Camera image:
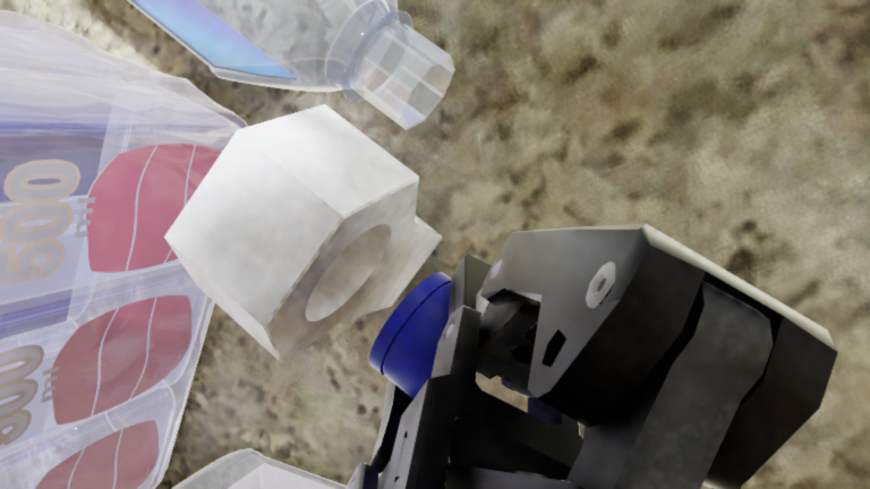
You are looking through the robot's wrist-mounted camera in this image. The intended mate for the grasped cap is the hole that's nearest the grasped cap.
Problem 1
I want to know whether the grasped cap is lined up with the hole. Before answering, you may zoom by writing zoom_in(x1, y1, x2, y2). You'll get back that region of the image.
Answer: zoom_in(270, 160, 480, 370)
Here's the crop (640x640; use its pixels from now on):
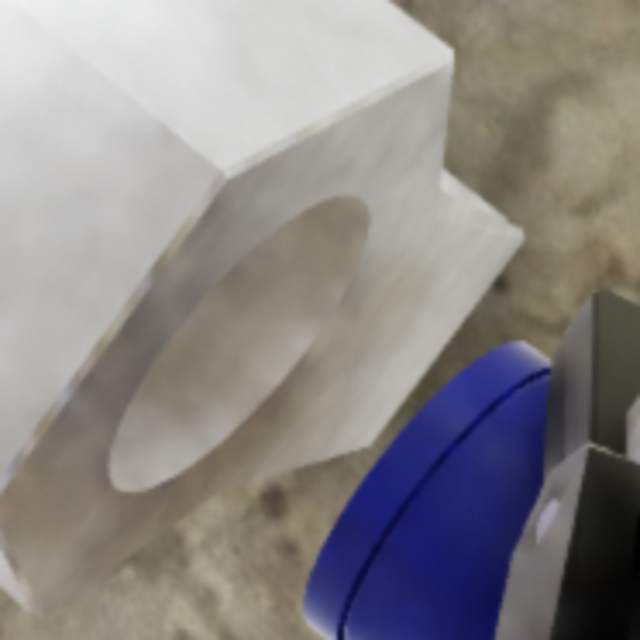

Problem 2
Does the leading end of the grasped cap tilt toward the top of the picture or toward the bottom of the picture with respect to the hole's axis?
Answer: Down

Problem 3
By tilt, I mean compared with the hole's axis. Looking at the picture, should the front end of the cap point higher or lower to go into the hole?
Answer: higher
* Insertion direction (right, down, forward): [-0.76, -0.61, 0.23]
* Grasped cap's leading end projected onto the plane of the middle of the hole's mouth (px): (262, 350)
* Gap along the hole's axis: 1.96 cm

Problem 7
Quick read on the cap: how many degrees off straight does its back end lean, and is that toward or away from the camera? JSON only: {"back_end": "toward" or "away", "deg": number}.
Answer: {"back_end": "toward", "deg": 5}

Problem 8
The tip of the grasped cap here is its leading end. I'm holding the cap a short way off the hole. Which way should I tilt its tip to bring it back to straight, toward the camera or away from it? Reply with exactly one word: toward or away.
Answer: toward

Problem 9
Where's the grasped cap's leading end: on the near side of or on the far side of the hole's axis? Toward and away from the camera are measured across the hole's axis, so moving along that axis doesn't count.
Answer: Far side

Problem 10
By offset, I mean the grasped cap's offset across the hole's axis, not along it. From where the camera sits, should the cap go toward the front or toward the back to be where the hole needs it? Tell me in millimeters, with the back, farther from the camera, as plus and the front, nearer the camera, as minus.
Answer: -5.1 mm
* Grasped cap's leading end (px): (423, 485)
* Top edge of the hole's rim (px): (366, 202)
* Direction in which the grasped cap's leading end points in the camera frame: [-0.77, -0.56, 0.30]
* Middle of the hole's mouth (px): (244, 345)
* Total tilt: 5°
